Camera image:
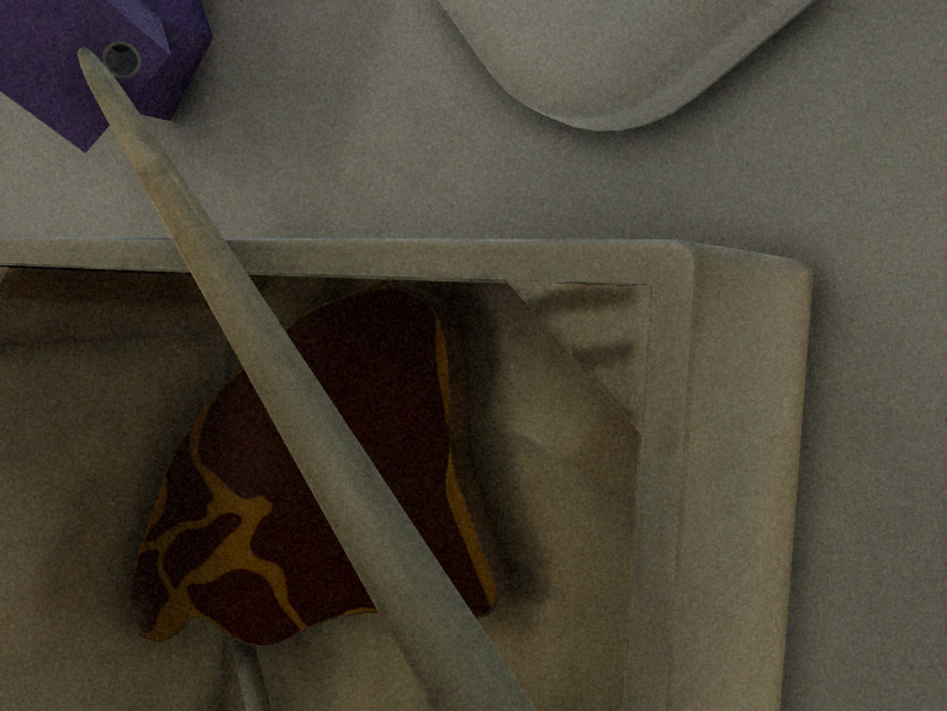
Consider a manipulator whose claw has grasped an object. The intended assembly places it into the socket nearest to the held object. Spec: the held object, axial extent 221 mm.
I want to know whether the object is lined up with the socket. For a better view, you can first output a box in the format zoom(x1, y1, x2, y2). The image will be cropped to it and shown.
zoom(0, 0, 170, 170)
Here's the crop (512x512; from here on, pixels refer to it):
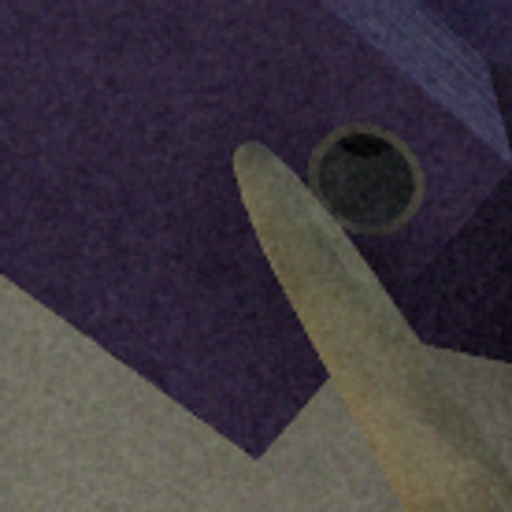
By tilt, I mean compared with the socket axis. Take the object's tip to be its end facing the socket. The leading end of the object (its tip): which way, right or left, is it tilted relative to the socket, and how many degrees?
Left, 9.7°
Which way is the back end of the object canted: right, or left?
It's canted right.
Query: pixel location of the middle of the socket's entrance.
[366, 180]
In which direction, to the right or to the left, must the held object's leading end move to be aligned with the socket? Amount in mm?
6.0 mm right
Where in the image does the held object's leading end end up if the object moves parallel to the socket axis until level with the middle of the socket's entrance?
[253, 155]
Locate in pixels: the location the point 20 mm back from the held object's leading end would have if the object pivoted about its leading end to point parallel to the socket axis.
[242, 237]
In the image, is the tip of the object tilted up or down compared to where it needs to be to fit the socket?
up
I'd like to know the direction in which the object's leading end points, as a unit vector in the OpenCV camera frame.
[-0.49, -0.54, 0.68]
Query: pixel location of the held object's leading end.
[252, 159]
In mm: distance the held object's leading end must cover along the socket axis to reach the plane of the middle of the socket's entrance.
Can't tell exactly when looking along the axis: about 0 to 4 mm. A side view would help.
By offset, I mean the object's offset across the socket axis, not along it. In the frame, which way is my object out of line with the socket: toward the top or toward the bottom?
top
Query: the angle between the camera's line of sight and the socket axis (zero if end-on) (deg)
11.6
